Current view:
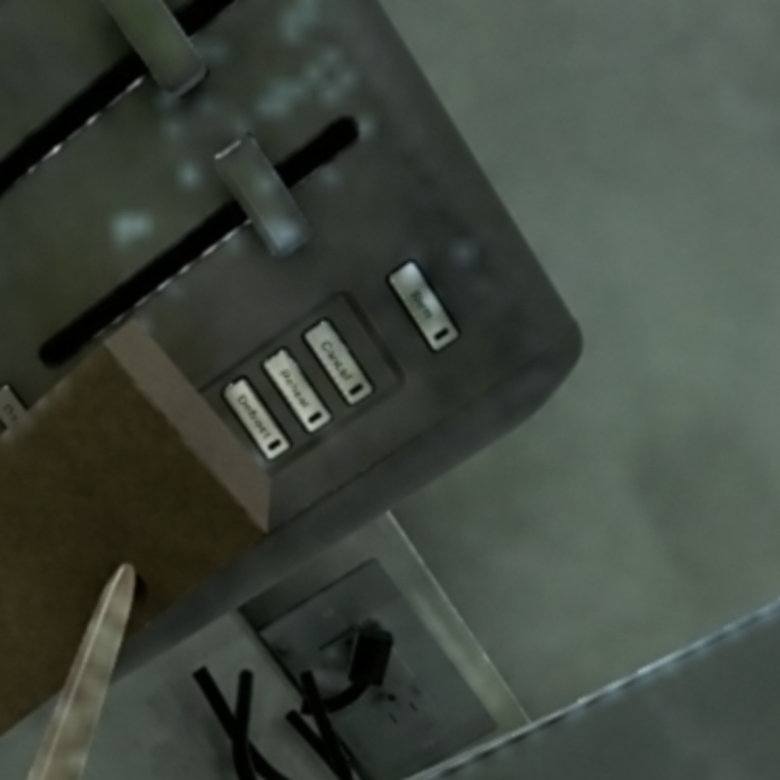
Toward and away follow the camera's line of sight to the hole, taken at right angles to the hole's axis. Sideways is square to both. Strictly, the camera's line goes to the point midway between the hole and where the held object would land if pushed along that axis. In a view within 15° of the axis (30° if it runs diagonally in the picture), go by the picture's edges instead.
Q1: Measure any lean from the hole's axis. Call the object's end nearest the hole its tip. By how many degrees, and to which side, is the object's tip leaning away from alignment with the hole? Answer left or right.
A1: 2 degrees, left
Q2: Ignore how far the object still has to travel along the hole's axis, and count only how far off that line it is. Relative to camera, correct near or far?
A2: Far
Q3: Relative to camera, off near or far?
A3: Near
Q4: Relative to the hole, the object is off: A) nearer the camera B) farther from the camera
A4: A
